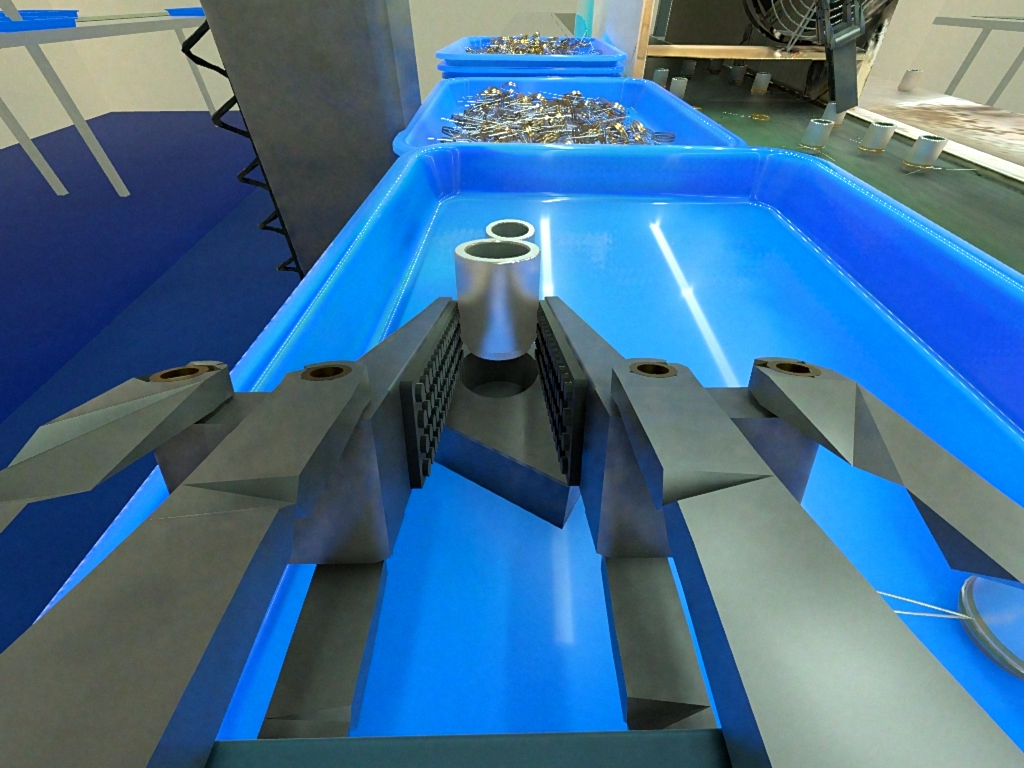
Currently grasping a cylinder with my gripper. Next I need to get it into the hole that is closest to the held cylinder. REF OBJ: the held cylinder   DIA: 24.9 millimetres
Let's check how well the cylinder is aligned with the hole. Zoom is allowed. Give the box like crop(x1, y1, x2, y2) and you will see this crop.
crop(380, 200, 640, 460)
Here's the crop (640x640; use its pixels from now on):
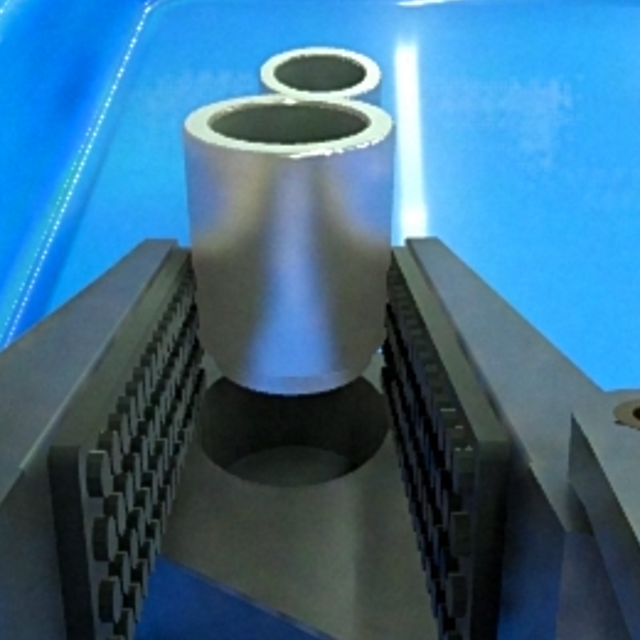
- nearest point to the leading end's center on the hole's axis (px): (289, 359)
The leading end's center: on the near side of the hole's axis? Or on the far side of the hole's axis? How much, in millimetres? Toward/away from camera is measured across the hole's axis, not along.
0.6 mm to the far side
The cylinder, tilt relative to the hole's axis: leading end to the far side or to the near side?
near side
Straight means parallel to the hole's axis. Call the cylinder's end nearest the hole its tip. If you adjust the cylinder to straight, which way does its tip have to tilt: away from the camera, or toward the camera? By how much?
Away from the camera, 10.4 degrees
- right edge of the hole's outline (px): (389, 414)
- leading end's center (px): (293, 356)
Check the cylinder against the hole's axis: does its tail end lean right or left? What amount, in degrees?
0.3° right
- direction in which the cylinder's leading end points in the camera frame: [0.00, 0.83, 0.55]
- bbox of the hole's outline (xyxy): [192, 356, 389, 486]
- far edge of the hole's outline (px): (290, 356)
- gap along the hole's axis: 10.4 mm
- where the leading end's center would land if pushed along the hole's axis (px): (294, 414)
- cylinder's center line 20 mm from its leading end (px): (290, 211)
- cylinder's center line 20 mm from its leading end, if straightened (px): (290, 224)
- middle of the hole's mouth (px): (291, 417)
